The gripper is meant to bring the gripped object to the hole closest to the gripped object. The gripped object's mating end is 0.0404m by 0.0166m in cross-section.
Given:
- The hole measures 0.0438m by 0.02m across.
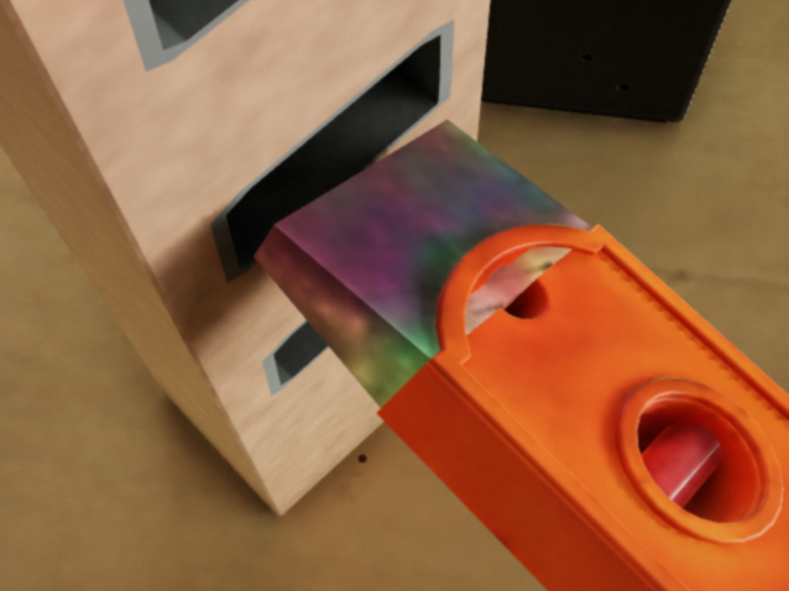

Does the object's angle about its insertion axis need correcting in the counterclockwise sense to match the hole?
Yes.

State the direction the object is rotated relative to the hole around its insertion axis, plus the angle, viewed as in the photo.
clockwise, 25°

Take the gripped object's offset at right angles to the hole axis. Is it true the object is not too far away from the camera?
Yes

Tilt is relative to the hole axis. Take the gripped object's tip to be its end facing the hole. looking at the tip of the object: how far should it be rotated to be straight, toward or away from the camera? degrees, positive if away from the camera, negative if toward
+5°

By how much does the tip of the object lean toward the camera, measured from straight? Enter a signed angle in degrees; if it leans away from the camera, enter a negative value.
5°

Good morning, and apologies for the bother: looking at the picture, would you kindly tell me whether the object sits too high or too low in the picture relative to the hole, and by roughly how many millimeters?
Too low, by 1.7 mm

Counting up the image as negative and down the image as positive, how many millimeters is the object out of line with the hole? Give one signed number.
+1.7 mm

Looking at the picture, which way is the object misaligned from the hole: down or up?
Down

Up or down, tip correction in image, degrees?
Down 2°

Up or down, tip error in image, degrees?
Up 2°

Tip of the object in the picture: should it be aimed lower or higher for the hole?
lower
